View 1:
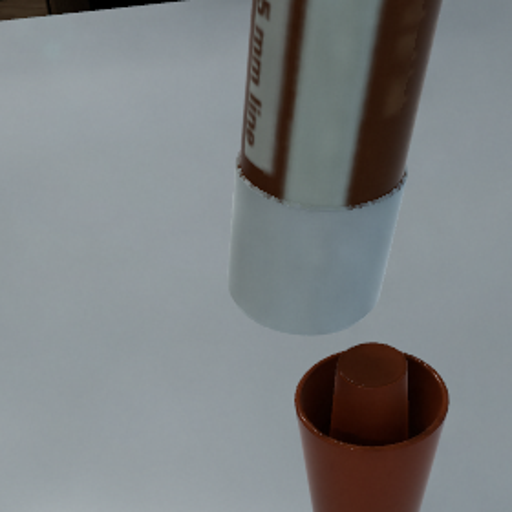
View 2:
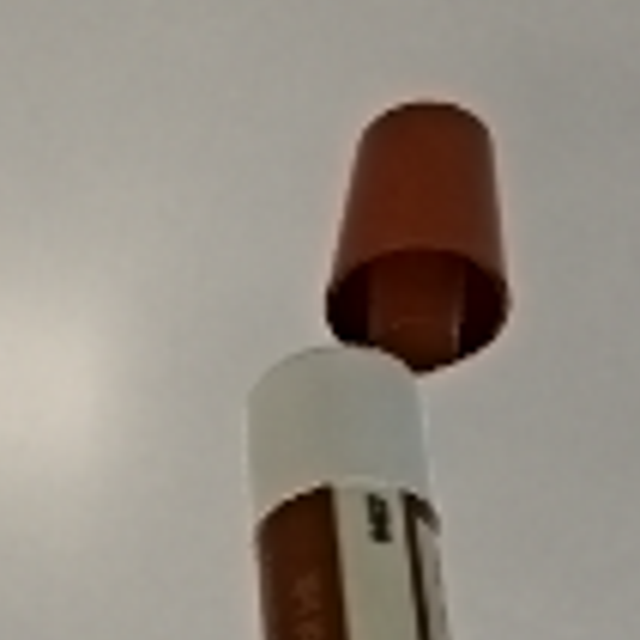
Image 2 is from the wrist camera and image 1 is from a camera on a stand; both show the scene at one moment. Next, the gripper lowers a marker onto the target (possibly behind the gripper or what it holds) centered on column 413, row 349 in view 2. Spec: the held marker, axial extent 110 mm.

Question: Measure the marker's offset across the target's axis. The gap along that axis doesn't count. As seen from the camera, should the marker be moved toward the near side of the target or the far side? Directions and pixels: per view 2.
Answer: far

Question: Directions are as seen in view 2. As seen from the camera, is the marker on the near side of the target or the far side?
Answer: near

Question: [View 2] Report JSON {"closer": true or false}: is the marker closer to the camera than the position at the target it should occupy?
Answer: {"closer": true}

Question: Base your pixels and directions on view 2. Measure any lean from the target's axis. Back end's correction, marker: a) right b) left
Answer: b

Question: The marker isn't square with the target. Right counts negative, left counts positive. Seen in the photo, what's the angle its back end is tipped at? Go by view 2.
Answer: -8°

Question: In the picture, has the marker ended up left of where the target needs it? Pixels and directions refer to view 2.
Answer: Yes

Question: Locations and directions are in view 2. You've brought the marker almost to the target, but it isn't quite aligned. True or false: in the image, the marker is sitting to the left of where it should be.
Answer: True
